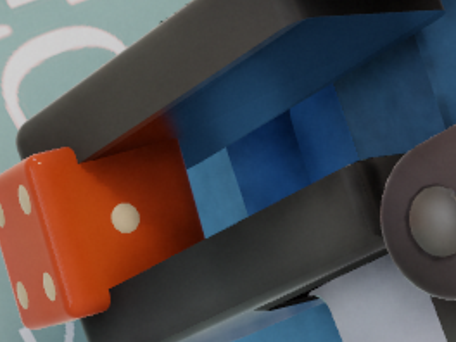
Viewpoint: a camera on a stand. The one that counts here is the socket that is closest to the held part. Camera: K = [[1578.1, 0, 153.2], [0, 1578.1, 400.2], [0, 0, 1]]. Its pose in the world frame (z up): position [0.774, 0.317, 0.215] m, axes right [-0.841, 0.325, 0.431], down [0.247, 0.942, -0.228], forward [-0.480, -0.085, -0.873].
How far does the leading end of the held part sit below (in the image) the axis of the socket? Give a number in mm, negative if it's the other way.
0.4
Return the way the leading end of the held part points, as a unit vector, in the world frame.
[-0.99, 0.00, 0.12]
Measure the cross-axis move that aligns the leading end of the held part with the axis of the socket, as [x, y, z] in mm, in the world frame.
[0.0, -0.4, 0.1]
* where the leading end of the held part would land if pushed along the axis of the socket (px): (297, 181)
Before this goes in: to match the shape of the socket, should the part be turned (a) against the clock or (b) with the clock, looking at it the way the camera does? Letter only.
a
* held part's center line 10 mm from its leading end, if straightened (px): (80, 230)
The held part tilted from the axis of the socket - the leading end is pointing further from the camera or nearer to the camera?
nearer
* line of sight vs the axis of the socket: 54°
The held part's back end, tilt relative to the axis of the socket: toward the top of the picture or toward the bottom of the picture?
down
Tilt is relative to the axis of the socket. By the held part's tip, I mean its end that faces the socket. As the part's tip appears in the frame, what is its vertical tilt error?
Tip tilted up
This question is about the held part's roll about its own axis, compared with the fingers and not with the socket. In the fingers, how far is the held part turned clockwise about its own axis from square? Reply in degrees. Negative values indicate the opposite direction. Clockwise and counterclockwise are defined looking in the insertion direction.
9
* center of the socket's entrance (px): (296, 177)
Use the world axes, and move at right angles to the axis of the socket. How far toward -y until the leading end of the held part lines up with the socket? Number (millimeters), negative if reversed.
0.4
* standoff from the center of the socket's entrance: 15.7 mm
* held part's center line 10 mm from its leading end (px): (75, 235)
